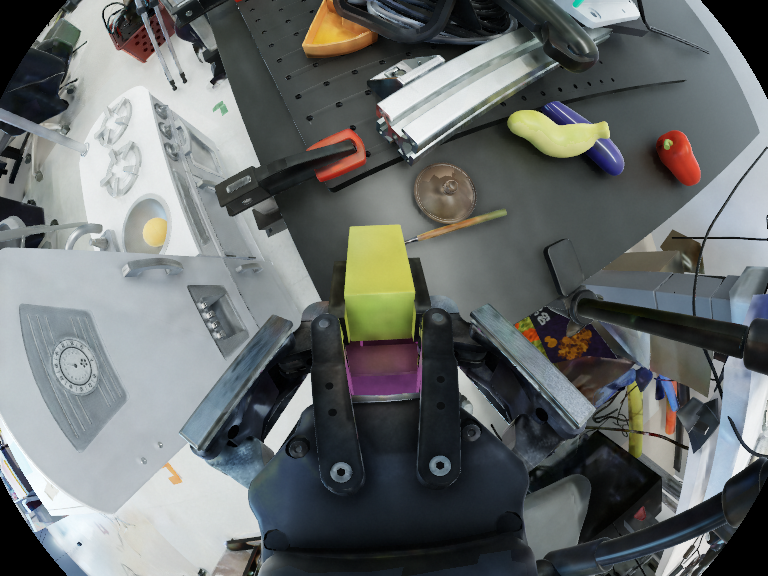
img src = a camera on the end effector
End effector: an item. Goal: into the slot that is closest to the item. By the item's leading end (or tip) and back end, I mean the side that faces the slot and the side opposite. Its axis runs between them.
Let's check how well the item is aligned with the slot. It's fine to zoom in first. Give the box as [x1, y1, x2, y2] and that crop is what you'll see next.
[270, 240, 450, 420]
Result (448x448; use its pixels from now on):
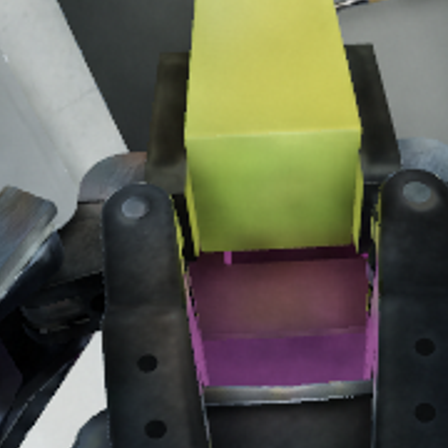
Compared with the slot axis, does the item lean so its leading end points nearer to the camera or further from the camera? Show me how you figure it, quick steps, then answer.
Leading end at [270, 146]
20 mm back along its center line: [267, 72]
If it were straight, that would be at [267, 68]
The difference has a component of 4.1 px nearer to the camera
At about 2.51 px/mm, that's 4.1 / 2.51 = 1.6 mm
Its back end leans asin(1.6 / 20) = 5° that way, so its leading end points further from the camera
Final answer: further
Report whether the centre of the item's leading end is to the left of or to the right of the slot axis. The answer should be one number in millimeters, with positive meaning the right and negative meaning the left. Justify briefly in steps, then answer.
Leading end at [270, 146], slot at [292, 163]
Gap along the axis ≈ 5.5 mm
Pushed straight in, it lands at [271, 165]
Its miss has a component of 21.9 px to the left
Scale that way ≈ 4.44 px/mm
Offset = 21.9 / 4.44 = 4.9 mm
Final answer: -4.9
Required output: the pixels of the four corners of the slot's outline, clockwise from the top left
[228, 93], [343, 88], [378, 256], [224, 264]
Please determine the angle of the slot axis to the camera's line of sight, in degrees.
52
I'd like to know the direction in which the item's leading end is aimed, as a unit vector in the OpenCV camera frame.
[0.01, 0.77, 0.64]
